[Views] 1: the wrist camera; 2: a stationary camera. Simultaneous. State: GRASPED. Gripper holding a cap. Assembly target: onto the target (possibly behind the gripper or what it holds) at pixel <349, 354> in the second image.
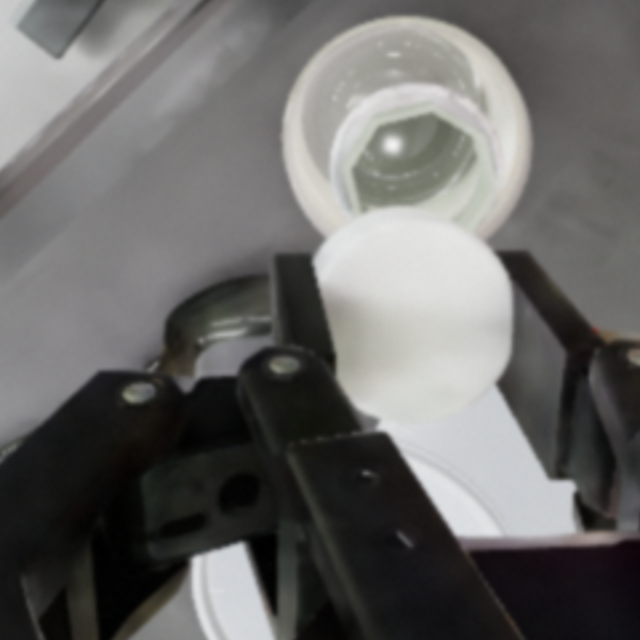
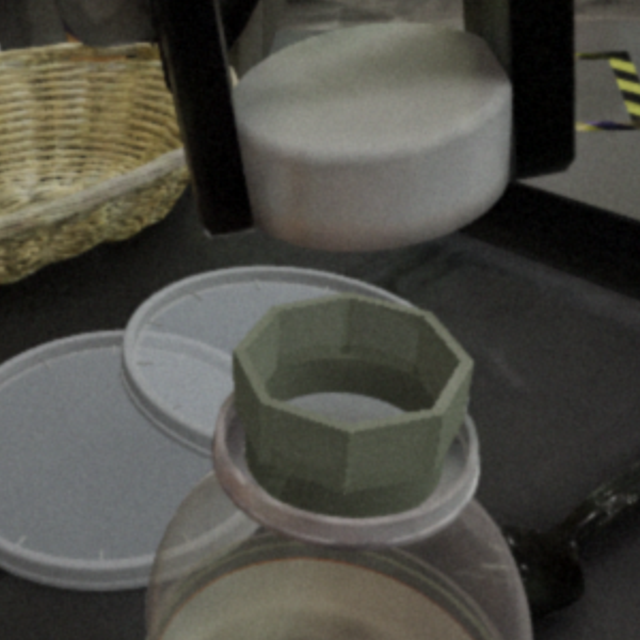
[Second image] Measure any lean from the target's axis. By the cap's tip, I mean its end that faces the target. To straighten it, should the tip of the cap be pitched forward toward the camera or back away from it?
The tip should be pitched forward toward the camera.
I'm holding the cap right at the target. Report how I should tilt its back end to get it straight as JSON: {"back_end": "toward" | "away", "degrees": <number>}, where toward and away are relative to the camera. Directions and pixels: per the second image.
{"back_end": "away", "degrees": 6.0}
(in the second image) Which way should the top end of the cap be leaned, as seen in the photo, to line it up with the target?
Right
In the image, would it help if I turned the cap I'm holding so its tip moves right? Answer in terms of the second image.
No
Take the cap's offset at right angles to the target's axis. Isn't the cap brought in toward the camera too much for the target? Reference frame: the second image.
No
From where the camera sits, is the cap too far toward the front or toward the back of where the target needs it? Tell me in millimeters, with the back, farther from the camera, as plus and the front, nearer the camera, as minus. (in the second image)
+19.8 mm
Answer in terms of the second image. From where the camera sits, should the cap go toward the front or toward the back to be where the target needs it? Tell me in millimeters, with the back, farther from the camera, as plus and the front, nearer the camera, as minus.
-19.8 mm
